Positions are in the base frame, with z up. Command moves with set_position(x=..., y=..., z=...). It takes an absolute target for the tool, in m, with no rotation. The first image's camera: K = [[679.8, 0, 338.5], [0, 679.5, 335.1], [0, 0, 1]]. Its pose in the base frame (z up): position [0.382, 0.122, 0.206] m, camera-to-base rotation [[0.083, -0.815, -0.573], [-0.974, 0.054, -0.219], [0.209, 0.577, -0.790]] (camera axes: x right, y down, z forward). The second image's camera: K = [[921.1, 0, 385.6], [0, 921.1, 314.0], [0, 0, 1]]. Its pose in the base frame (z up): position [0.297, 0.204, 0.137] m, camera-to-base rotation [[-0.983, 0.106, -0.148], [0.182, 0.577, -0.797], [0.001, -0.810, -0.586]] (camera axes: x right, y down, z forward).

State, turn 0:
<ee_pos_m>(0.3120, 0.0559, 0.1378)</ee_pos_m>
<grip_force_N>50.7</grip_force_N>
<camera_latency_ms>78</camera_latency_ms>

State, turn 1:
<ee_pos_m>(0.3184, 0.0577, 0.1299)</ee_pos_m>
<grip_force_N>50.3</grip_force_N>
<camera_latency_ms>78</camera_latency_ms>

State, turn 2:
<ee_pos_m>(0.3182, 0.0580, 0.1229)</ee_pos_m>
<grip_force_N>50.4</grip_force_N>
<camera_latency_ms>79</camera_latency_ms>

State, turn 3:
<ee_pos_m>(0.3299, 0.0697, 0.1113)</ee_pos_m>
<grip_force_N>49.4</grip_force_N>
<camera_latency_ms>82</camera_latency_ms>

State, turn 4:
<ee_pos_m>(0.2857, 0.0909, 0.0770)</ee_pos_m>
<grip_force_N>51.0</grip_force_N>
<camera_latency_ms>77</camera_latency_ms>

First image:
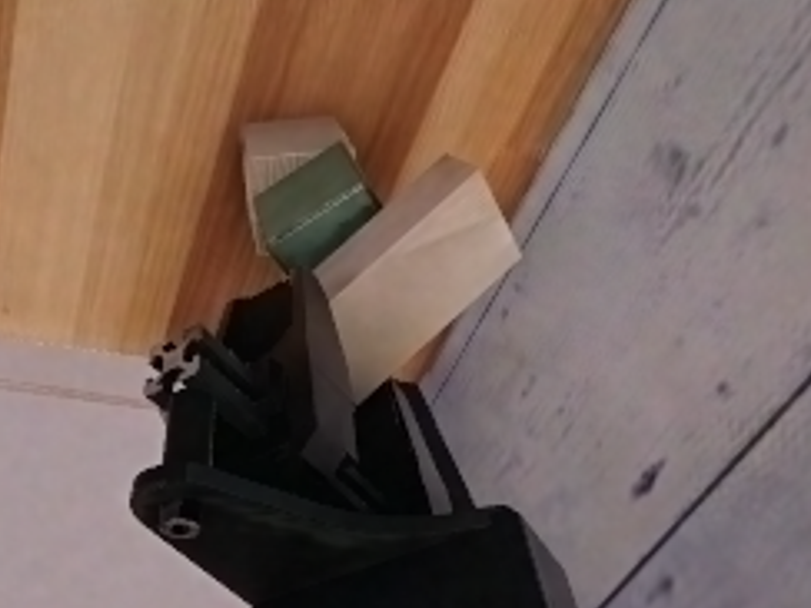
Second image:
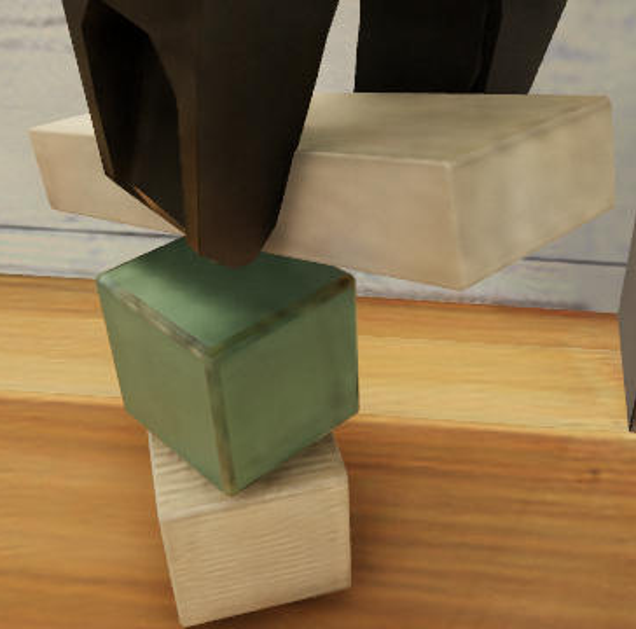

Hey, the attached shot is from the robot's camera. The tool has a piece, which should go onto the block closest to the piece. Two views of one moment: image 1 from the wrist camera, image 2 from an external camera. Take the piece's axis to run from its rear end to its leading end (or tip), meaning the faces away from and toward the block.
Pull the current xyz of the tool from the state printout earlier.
(0.2857, 0.0909, 0.0770)
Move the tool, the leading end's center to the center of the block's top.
set_position(x=0.2959, y=0.0867, z=0.0644)
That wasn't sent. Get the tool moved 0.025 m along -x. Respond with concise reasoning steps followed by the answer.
Now at (0.2857, 0.0909, 0.0770)
Move by (-0.0250, 0.0000, 0.0000)
x: 0.2857 - 0.0250 = 0.2607
y: 0.0909 + 0.0000 = 0.0909
z: 0.0770 + 0.0000 = 0.0770
Final answer: set_position(x=0.2607, y=0.0909, z=0.0770)
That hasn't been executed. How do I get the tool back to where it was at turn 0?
set_position(x=0.3120, y=0.0559, z=0.1378)
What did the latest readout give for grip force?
51.0 N
